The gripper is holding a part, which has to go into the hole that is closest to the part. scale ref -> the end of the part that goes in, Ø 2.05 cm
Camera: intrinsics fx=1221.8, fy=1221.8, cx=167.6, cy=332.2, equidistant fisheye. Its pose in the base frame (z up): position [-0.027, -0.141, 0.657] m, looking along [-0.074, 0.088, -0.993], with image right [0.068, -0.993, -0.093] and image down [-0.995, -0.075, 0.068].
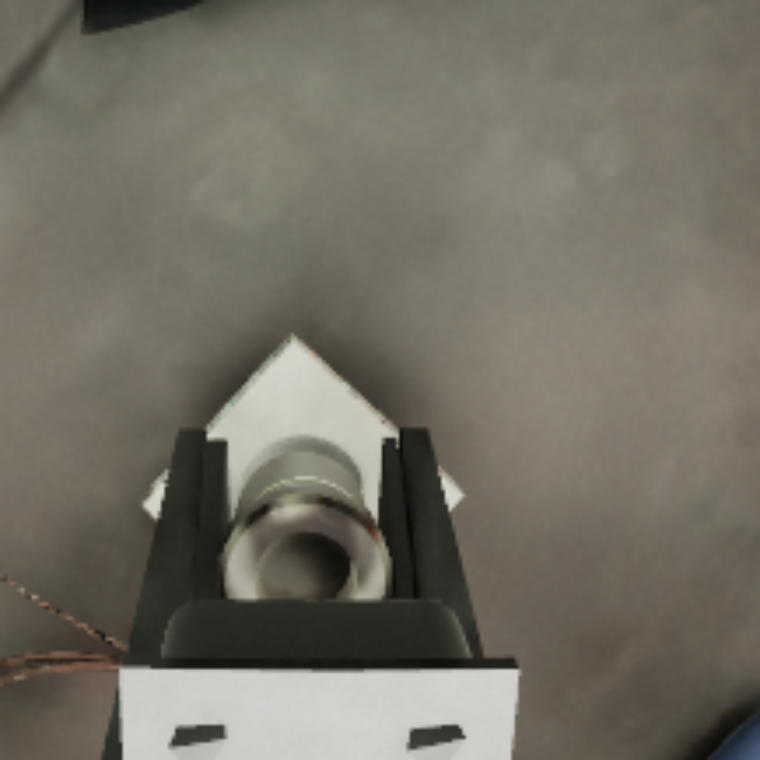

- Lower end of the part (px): (301, 515)
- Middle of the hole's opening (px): (301, 498)
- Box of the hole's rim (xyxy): [238, 435, 365, 559]
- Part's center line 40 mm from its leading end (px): (307, 572)
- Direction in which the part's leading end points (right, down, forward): [0.09, -0.03, 1.00]
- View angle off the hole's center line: 12°
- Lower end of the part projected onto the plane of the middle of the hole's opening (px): (298, 480)
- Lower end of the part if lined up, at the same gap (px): (304, 536)
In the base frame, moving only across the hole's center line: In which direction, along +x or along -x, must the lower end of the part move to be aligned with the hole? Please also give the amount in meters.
-x, 0.0033 m
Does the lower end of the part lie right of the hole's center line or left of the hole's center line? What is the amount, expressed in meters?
Left, 0.0006 m
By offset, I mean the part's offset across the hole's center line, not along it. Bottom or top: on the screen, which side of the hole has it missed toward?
top
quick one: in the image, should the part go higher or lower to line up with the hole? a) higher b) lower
b
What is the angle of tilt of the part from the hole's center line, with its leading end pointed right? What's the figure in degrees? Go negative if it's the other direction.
0
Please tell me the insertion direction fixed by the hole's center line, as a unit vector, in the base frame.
[0.00, 0.00, -1.00]
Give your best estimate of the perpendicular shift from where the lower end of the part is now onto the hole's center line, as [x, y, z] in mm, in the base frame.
[-3.3, -0.8, 0.0]
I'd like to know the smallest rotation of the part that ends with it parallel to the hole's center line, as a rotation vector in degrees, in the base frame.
[0, -2, 0]
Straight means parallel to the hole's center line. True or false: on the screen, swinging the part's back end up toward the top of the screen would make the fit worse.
True
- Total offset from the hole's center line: 0.0034 m
